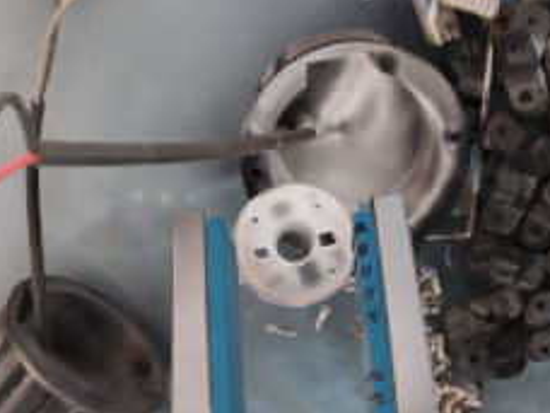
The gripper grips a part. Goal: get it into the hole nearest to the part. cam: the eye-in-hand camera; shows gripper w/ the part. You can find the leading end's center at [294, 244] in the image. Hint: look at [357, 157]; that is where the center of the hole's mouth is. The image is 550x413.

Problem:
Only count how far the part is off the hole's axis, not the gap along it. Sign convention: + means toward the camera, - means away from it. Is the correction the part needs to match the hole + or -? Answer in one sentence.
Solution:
The correction is +.
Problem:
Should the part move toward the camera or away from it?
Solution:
toward
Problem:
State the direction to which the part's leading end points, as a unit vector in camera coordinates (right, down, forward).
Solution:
[0.05, -0.02, 1.00]
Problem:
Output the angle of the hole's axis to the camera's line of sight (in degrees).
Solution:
16 degrees
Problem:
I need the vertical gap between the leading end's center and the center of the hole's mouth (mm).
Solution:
10.9 mm
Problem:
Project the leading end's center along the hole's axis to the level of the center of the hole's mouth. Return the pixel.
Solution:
[294, 226]
